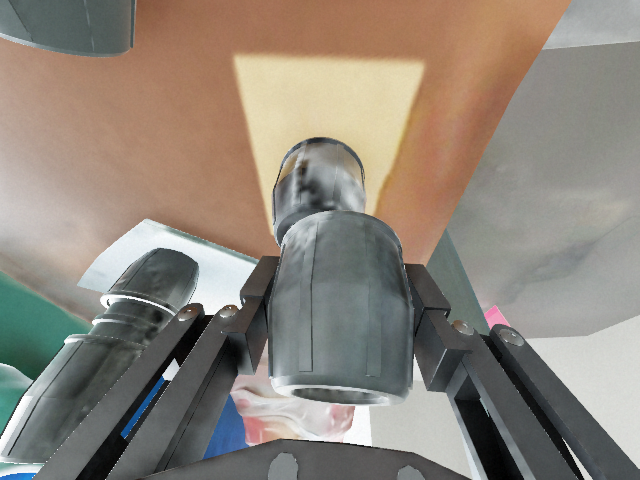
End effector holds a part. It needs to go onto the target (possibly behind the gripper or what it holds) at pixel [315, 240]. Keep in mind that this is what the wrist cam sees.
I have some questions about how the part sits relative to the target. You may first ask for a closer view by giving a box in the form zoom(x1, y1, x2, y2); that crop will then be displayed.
zoom(210, 130, 530, 450)
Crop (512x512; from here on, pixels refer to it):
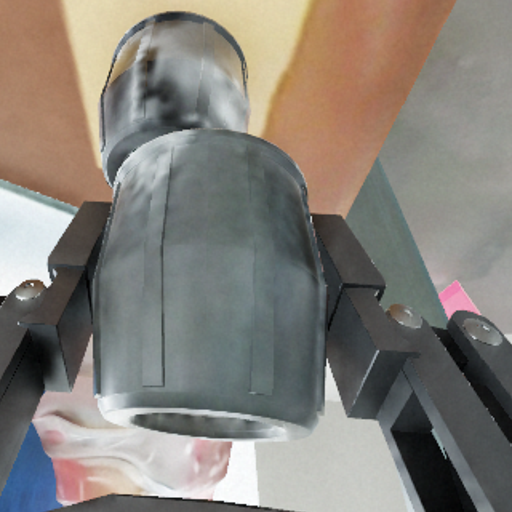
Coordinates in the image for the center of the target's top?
(168, 177)
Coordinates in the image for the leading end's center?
(207, 200)
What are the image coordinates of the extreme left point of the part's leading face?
(115, 194)
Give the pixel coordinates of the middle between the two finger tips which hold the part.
(206, 247)
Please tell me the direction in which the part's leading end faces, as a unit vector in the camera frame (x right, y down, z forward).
[0.07, -0.73, 0.68]
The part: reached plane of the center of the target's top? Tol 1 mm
No
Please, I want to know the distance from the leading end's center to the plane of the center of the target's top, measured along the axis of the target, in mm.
5 mm
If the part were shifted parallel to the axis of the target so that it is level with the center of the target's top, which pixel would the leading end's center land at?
(207, 186)
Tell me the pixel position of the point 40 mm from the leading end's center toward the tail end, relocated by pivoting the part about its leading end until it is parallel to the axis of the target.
(208, 384)
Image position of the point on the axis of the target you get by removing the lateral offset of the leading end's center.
(167, 191)
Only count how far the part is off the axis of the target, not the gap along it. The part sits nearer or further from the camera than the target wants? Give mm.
Further, 3 mm.
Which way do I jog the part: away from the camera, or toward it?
toward
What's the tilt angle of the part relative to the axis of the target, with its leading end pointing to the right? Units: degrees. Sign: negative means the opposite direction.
1
